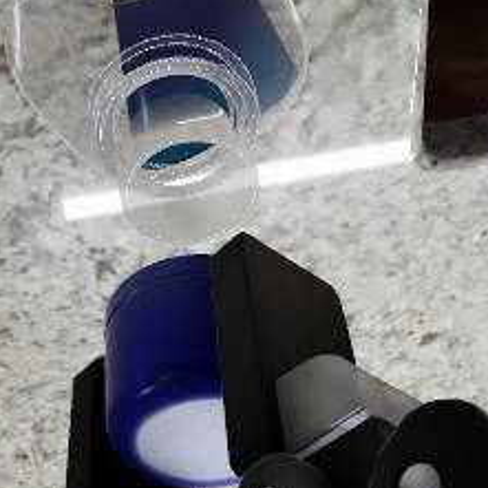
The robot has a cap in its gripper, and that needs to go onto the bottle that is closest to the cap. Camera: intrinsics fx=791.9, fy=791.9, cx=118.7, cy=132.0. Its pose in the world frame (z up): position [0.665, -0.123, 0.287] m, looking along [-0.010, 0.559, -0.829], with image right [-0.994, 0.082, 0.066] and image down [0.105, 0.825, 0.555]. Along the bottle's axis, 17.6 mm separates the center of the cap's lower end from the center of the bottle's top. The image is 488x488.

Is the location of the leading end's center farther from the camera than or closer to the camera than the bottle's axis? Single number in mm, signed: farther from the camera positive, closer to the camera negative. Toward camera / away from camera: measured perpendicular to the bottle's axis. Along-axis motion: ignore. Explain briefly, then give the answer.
Leading end at [195, 318], bottle at [190, 191]
Gap along the axis ≈ 17.6 mm
Pushed straight on, it lands at [181, 248]
Its miss has a component of 53.9 px farther from the camera
Scale that way ≈ 4.14 px/mm
Offset = 53.9 / 4.14 = 13.0 mm
So: 13.0
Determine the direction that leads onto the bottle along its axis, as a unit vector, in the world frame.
[0.00, 0.00, -1.00]
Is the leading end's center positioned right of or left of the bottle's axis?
left
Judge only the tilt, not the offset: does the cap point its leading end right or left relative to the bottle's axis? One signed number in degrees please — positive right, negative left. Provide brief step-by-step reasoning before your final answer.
Leading end at [195, 318]
20 mm back along its center line: [206, 421]
If it were straight, that would be at [214, 419]
The difference has a component of 8.5 px left
At about 6.72 px/mm, that's 8.5 / 6.72 = 1.3 mm
Its back end leans asin(1.3 / 20) = 4° that way, so its leading end points right
So: 4
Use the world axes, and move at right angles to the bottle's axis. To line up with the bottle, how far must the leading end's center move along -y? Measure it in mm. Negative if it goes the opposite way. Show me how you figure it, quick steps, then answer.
Move right ≈ 3.7 mm, along [-0.99, -0.12, 0.00]
Move farther from the camera ≈ -13.0 mm, along [-0.12, 0.99, 0.00]
y: 3.7 × -0.12 + -13.0 × 0.99 = -13.3 mm
So: 13.3
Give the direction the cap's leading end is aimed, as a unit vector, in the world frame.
[-0.06, -0.02, -1.00]
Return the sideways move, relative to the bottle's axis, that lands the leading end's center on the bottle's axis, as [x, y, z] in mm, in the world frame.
[-2.1, -13.4, 0.0]
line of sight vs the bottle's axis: 39°
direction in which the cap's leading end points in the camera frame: [-0.01, -0.58, 0.82]
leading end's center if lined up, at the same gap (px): [205, 259]
